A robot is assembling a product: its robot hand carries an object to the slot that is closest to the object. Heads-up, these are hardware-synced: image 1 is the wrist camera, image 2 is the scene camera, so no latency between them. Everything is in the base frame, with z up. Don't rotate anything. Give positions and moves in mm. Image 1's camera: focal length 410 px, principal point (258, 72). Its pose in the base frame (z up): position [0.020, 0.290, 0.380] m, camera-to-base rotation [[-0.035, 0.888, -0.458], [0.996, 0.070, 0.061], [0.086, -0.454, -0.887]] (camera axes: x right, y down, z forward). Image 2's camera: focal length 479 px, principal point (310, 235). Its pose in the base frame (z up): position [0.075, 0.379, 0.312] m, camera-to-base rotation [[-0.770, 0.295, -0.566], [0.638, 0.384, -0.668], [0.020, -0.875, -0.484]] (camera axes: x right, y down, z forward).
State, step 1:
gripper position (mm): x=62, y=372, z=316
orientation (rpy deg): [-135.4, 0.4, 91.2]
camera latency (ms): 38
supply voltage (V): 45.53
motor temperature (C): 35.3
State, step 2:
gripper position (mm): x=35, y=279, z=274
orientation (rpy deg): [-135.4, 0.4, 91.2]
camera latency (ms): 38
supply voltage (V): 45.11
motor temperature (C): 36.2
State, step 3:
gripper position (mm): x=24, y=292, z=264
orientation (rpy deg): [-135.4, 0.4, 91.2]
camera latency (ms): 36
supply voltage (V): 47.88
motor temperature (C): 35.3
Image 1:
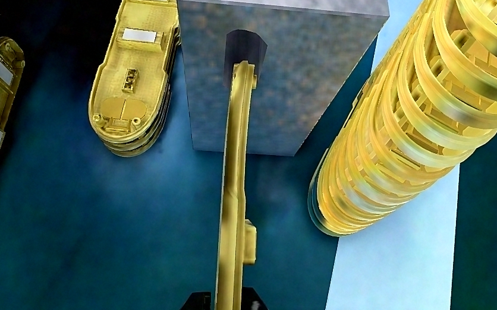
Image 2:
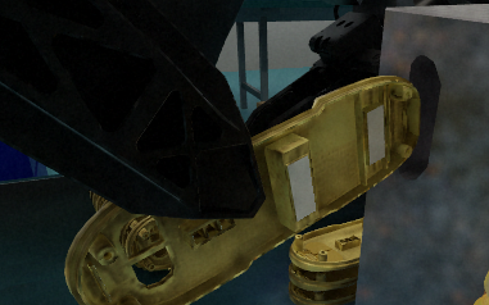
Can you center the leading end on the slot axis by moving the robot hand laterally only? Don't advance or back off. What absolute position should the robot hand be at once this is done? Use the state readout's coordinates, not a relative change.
x=24, y=292, z=261

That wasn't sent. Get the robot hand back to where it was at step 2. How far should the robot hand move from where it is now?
x=11, y=-13, z=10
